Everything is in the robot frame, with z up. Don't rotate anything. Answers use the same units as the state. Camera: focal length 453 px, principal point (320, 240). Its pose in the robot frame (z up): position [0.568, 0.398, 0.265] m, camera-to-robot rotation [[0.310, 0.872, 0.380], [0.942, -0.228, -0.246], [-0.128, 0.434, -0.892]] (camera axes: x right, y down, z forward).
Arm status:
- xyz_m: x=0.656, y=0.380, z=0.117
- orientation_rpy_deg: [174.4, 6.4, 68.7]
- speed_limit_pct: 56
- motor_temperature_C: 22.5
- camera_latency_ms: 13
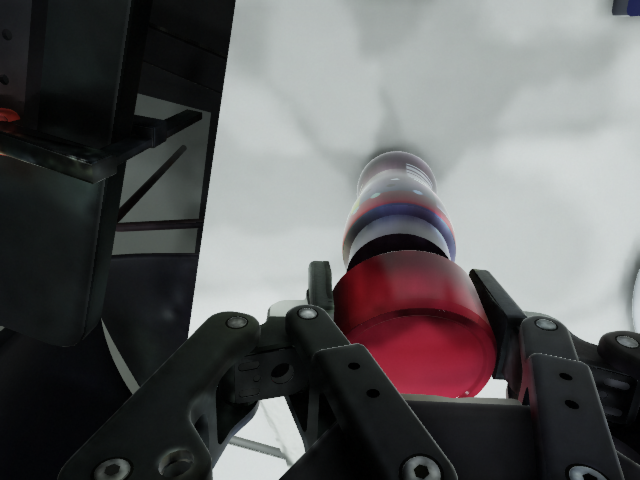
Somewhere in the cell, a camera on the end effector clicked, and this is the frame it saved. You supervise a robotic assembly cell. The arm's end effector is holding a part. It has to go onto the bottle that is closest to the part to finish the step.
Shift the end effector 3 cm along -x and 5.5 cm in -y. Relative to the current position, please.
x=-0.030, y=-0.055, z=0.000

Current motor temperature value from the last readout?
22.5 C

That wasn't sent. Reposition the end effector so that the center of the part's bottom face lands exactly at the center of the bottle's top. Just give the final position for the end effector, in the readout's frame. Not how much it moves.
x=0.656, y=0.380, z=0.099
